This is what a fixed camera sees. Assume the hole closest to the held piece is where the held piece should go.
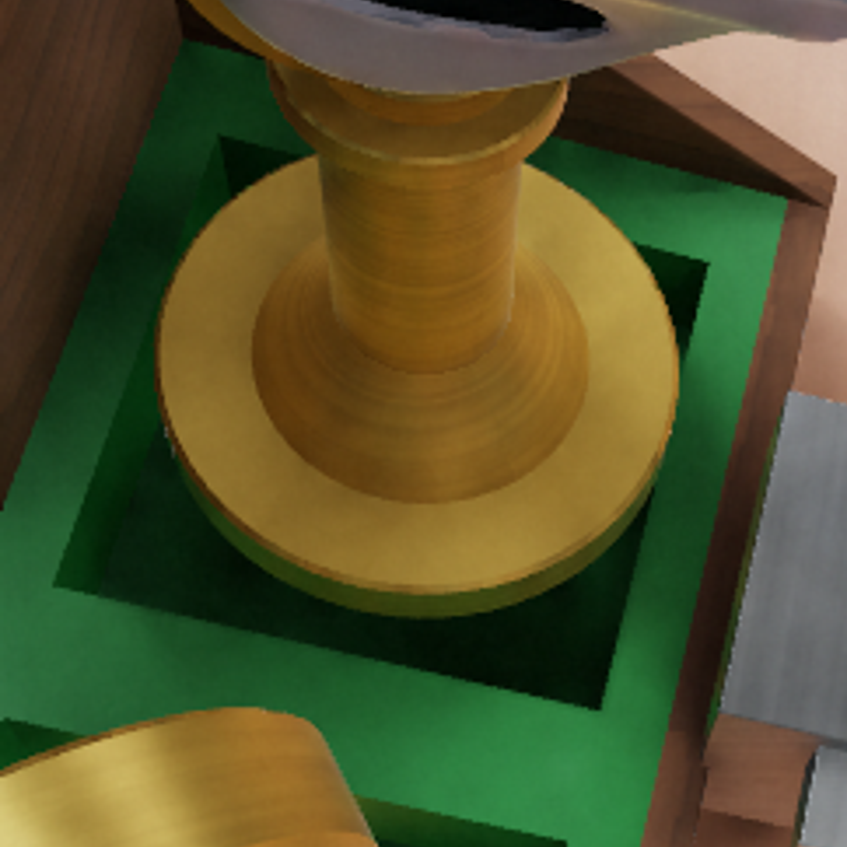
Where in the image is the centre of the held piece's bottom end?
[424, 389]
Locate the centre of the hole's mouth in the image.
[402, 413]
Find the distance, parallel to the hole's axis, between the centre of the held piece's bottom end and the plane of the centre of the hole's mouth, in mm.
4.2 mm
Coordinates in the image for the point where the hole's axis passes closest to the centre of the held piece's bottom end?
[400, 389]
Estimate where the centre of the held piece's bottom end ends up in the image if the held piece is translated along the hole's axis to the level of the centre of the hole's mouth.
[425, 413]
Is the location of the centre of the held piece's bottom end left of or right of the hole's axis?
right
